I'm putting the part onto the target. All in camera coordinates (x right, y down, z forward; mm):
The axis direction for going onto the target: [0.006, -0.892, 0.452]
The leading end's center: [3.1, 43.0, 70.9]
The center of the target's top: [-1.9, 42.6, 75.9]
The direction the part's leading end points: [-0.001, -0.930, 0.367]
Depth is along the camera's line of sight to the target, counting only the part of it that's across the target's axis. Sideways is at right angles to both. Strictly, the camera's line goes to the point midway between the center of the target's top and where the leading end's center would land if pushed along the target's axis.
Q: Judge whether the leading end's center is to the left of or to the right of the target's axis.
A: right

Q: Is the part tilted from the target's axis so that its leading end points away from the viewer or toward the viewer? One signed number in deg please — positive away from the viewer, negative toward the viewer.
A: -5

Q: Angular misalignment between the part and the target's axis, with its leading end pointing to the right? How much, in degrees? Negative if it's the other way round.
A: 0

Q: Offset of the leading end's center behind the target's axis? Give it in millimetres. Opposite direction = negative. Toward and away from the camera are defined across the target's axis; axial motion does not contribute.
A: -4.2
